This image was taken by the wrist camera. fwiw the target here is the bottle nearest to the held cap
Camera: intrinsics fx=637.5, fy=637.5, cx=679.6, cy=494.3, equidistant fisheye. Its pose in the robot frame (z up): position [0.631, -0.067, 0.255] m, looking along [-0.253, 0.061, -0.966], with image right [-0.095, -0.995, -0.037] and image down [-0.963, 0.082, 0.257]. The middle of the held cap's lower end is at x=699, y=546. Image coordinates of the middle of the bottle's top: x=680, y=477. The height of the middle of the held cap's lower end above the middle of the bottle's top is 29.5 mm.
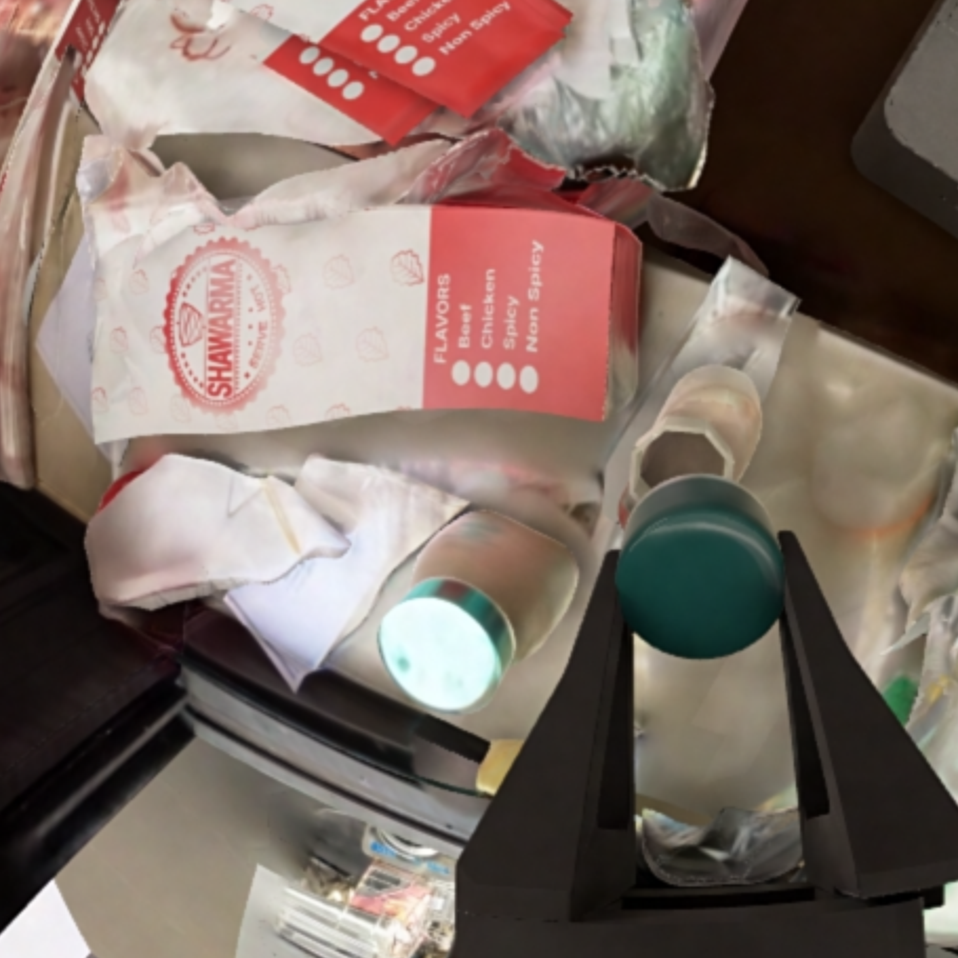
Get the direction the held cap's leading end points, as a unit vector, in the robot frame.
[0.10, 0.02, -0.99]
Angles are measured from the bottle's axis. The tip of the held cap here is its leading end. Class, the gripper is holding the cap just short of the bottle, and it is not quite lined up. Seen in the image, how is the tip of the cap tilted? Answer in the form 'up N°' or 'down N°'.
up 5°
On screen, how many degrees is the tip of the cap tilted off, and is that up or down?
5°, up
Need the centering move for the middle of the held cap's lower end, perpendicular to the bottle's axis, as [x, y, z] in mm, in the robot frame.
[9.8, 4.5, 0.0]
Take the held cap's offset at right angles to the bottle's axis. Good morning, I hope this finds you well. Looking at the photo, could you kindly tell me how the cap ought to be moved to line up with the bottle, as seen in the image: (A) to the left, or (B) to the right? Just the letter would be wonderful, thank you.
A
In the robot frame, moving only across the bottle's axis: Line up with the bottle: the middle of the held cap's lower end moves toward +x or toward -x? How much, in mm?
10 mm +x
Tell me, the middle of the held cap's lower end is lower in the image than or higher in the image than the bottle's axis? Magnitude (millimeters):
9 mm lower
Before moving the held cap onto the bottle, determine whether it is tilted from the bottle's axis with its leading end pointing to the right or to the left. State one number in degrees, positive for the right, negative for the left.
-2
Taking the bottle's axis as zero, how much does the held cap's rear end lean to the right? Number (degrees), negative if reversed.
2
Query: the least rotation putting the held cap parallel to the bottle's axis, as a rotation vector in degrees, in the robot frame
[-1, 6, 0]
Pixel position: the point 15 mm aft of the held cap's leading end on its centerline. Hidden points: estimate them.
x=701, y=575
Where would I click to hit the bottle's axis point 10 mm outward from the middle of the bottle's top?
x=679, y=486
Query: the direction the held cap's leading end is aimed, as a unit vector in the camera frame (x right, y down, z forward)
[0.00, -0.35, 0.94]
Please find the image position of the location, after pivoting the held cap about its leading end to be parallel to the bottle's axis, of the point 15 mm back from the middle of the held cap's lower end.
x=698, y=569
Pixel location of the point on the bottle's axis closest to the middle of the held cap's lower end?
x=676, y=507
